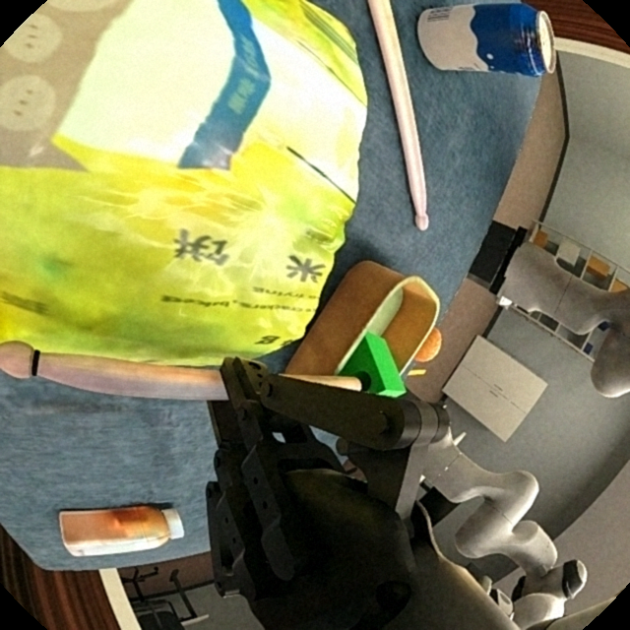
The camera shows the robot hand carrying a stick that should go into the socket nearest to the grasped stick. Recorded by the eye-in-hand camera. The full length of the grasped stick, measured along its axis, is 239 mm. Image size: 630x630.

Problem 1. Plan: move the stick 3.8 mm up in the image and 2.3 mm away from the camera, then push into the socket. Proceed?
Not yet. Tilt the stick's rear end 4.6 degrees up in the image, pivoting on its leading end. Then make that move, and push it straight in.
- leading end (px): (355,385)
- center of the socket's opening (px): (360,382)
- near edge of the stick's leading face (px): (362,386)
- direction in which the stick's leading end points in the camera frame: [0.64, 0.19, 0.74]
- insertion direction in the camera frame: [0.63, 0.27, 0.73]
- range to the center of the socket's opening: 25.6 cm
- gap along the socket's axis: 11.6 mm
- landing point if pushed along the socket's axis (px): (362,386)
